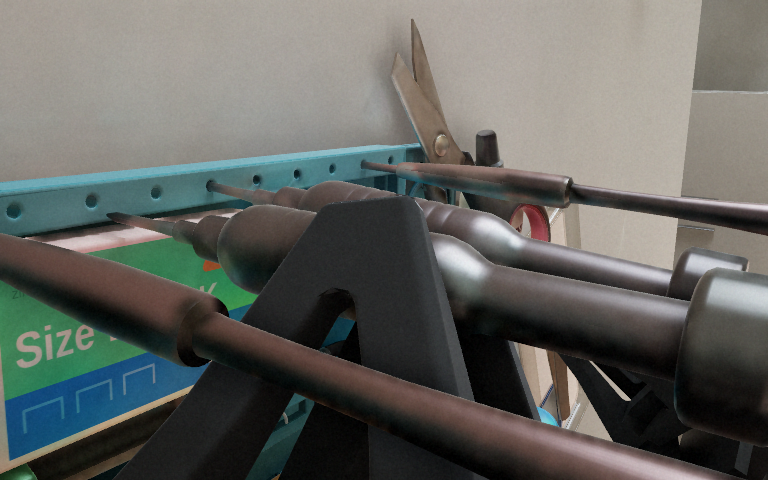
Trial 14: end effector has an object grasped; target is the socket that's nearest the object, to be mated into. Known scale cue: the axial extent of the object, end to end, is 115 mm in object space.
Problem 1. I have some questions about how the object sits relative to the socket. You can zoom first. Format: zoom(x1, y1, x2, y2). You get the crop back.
zoom(70, 100, 260, 290)
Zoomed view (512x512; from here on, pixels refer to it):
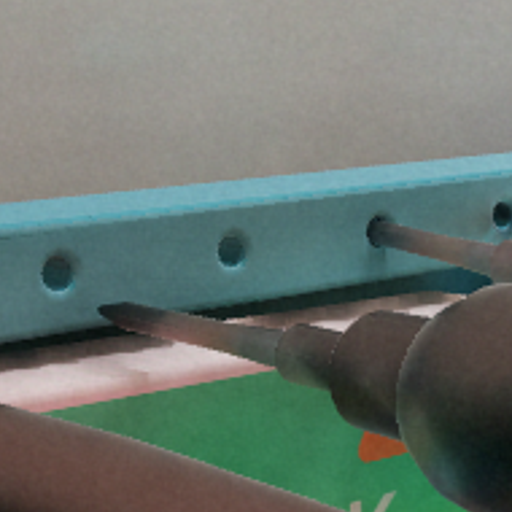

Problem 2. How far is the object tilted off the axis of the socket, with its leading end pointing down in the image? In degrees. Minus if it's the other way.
-1.3

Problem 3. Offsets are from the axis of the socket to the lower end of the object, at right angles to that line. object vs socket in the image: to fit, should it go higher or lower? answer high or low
high

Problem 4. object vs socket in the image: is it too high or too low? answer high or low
low

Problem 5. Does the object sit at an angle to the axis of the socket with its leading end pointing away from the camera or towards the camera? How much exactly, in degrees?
away, 0.1 deg

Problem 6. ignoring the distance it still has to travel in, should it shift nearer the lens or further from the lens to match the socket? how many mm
nearer the lens, 2.9 mm
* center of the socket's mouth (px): (60, 274)
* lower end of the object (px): (101, 309)
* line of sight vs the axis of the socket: 35.0 deg
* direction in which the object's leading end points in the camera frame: [-0.83, -0.16, 0.53]
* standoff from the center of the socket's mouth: 1.3 mm
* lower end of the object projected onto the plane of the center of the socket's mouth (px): (90, 307)
